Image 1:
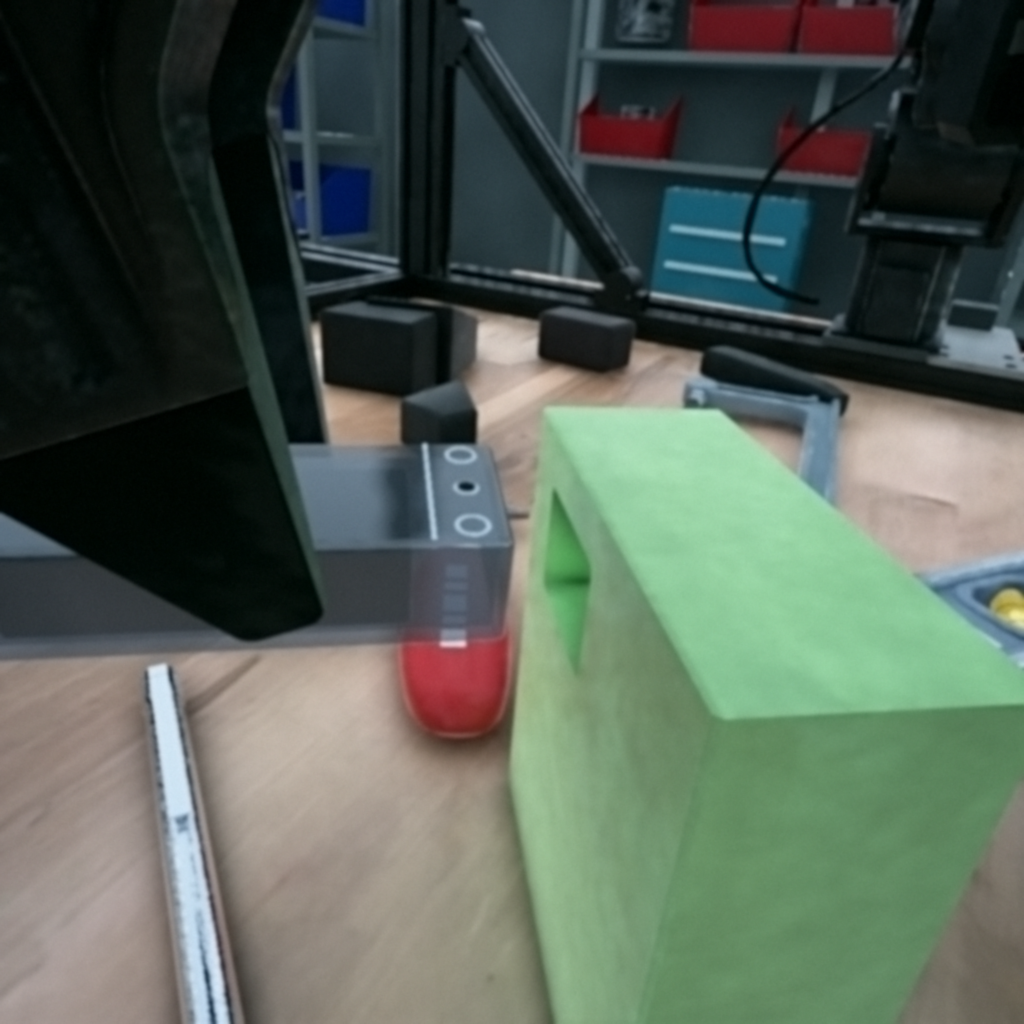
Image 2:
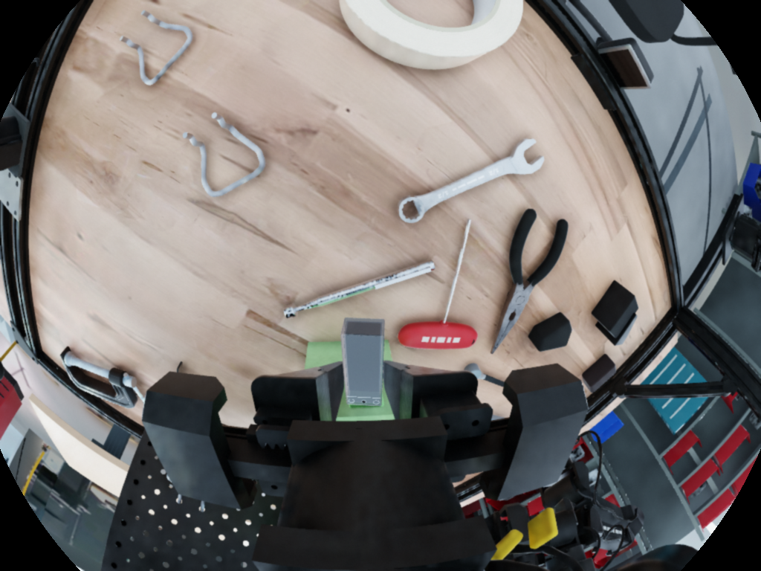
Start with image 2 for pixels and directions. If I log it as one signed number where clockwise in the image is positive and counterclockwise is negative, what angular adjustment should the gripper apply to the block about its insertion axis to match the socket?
-8°
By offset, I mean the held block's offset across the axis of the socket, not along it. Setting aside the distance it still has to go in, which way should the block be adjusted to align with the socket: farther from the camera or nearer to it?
Farther
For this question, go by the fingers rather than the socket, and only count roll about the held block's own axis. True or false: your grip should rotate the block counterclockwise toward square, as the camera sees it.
True
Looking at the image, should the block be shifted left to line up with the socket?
No
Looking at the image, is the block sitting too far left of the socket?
Yes
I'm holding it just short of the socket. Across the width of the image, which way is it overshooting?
To the left.
